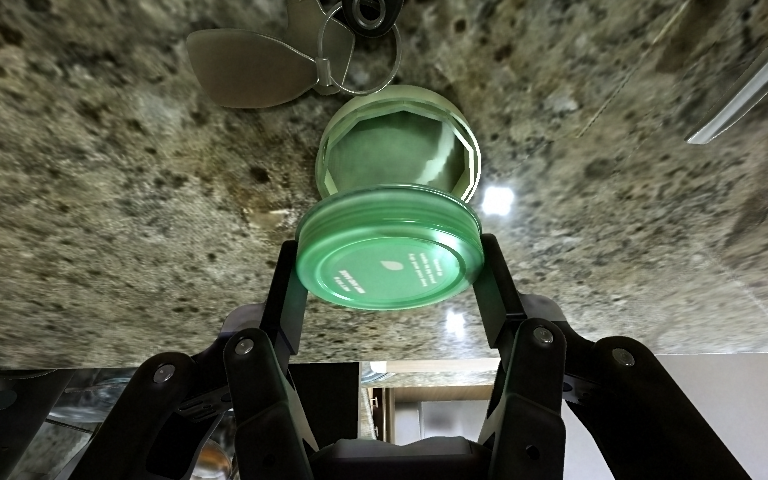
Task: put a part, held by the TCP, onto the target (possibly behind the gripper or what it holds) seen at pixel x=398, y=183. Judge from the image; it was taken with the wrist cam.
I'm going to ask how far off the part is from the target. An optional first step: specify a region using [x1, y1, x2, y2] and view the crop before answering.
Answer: [170, 0, 550, 380]
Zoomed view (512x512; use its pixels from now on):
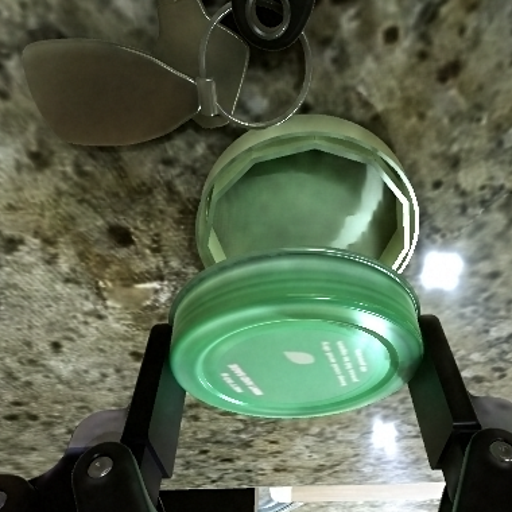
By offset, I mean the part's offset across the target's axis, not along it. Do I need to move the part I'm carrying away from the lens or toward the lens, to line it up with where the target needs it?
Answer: I need to move it toward the lens.
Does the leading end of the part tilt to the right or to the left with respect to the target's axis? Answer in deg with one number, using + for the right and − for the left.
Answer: 0
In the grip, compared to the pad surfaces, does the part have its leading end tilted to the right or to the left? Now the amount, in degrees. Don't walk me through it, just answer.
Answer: 0°
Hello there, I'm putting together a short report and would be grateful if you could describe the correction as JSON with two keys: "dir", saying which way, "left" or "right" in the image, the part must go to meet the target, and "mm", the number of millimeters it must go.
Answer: {"dir": "right", "mm": 5}
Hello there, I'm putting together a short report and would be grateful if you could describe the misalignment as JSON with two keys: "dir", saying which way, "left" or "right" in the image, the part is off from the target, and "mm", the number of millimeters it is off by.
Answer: {"dir": "left", "mm": 5}
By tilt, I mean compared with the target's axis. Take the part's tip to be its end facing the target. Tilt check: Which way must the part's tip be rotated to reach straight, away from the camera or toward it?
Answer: The tip must be rotated 9° away from the camera.
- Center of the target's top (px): (307, 247)
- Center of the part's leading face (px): (294, 331)
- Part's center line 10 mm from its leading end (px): (296, 360)
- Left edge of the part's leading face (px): (174, 338)
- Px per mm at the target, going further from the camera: 2.7
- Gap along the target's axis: 21 mm
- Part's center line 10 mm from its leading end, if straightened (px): (295, 357)
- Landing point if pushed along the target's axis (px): (292, 284)
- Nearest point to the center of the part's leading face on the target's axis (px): (311, 293)
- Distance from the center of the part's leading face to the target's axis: 16 mm
